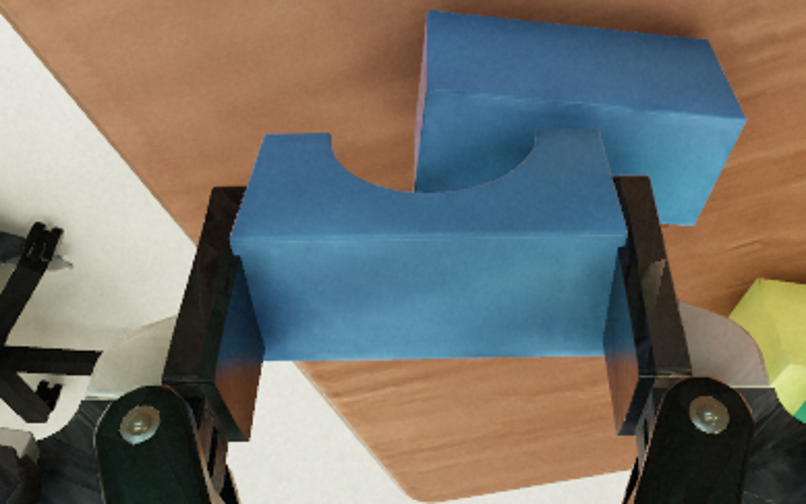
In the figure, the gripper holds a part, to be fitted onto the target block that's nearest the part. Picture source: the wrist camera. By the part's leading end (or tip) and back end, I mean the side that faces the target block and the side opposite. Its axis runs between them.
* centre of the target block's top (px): (572, 164)
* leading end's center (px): (434, 192)
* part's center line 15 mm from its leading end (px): (433, 244)
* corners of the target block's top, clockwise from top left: (424, 87), (750, 118), (696, 228), (410, 206)
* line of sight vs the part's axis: 38°
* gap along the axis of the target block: 4 mm
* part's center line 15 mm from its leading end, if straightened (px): (434, 249)
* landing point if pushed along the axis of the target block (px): (434, 178)
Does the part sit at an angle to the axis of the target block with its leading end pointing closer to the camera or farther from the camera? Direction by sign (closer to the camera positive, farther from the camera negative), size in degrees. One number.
-5
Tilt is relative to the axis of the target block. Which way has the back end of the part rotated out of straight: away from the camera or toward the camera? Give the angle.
Toward the camera, 5°
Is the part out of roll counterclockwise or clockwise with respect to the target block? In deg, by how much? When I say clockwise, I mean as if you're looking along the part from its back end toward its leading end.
8° counterclockwise
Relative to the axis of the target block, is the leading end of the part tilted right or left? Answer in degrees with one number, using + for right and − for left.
0
